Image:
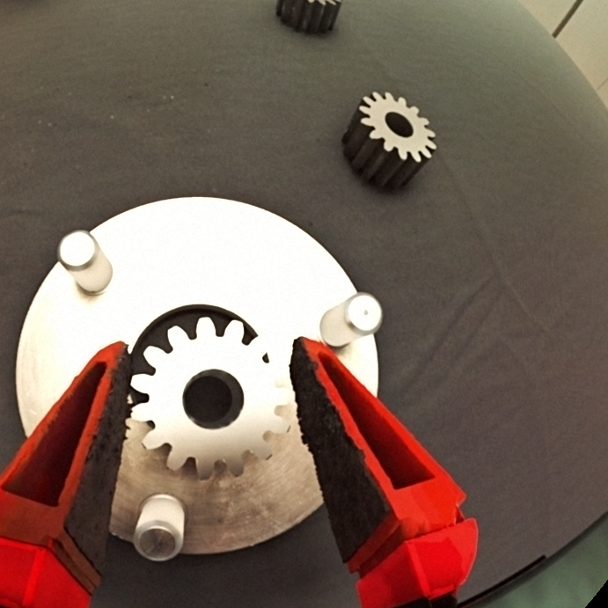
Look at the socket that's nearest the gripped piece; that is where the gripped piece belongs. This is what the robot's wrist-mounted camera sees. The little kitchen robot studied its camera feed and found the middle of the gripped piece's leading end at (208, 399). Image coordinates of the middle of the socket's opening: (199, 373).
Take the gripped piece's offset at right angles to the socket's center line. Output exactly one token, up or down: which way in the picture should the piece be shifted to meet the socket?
up

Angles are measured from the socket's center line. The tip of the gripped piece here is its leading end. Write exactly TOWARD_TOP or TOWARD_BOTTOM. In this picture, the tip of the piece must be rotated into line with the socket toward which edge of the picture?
TOWARD_TOP

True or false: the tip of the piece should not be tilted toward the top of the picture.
False

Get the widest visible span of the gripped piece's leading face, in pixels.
132 px

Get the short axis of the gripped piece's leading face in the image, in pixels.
128 px

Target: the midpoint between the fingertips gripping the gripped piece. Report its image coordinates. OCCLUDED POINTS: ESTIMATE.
(211, 369)

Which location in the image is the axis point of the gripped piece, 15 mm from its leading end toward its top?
(210, 399)

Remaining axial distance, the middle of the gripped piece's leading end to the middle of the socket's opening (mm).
Unclear when looking along the axis: about 2 to 16 mm. A look from the side would settle it.

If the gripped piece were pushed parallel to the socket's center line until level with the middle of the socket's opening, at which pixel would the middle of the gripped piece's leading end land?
(206, 398)

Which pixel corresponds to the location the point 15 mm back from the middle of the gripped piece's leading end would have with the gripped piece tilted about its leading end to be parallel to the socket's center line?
(211, 401)

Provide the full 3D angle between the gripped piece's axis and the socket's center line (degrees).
2 degrees
